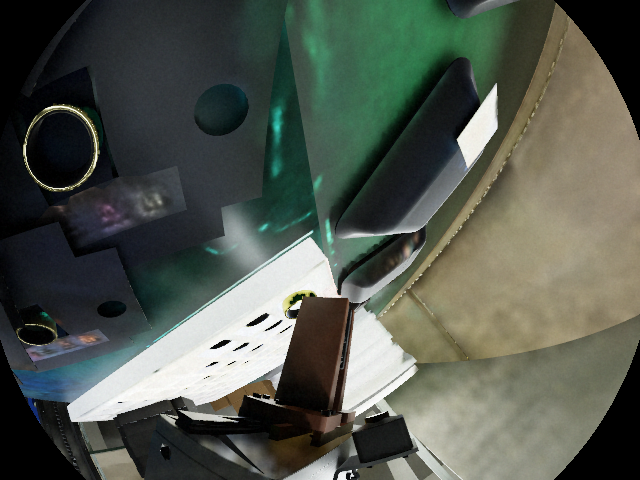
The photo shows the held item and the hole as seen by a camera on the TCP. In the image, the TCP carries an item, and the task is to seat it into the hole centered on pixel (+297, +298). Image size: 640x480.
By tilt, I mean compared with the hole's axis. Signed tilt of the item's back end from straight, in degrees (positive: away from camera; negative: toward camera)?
-14°
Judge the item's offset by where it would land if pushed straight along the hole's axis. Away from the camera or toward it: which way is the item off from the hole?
toward
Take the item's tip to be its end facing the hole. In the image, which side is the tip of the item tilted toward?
Right
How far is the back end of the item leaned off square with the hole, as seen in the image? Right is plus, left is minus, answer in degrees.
-9°
